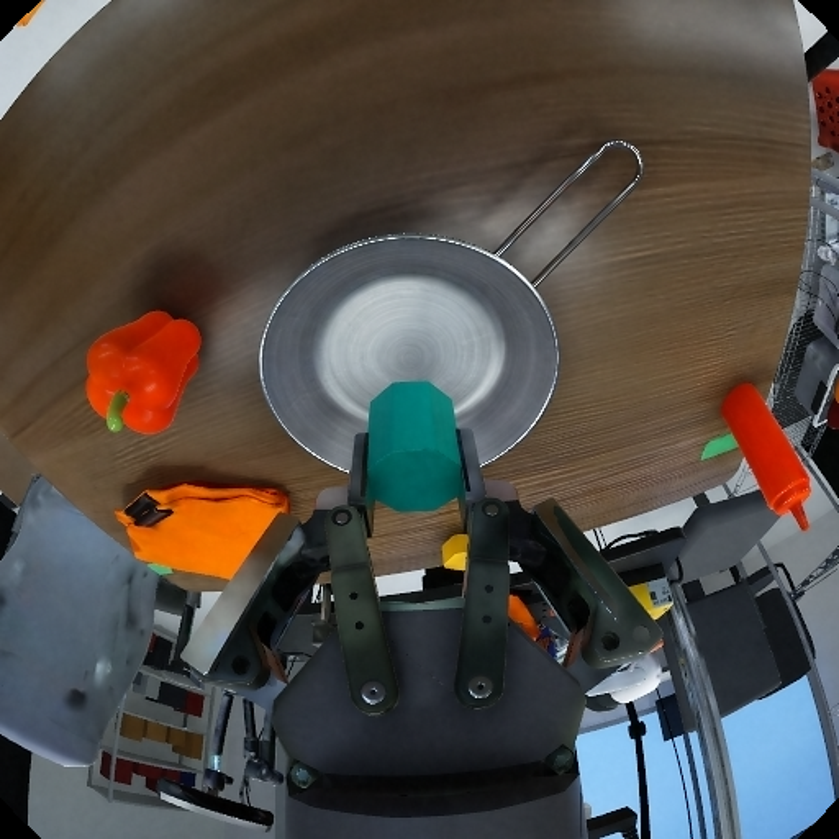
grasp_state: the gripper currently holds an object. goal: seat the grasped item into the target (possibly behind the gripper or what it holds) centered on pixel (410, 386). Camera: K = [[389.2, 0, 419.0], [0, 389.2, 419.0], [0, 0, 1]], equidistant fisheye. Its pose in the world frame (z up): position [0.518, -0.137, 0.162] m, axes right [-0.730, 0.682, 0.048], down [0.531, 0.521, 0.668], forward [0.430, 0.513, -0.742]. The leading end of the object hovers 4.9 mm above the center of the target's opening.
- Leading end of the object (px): [411, 414]
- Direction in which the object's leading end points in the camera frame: [-0.04, -0.67, 0.75]
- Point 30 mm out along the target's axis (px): [412, 433]
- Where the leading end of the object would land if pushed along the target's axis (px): [411, 407]
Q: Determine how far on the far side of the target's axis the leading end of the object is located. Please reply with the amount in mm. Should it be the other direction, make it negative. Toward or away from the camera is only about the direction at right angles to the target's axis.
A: 12.2
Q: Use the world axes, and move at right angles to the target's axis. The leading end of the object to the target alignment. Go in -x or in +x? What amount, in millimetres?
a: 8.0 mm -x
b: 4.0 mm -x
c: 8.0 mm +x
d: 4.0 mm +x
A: a
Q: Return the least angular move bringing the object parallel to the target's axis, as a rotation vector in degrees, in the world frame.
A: [0, 0, 0]
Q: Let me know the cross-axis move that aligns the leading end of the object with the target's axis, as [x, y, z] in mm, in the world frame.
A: [-8.0, -9.2, 0.0]
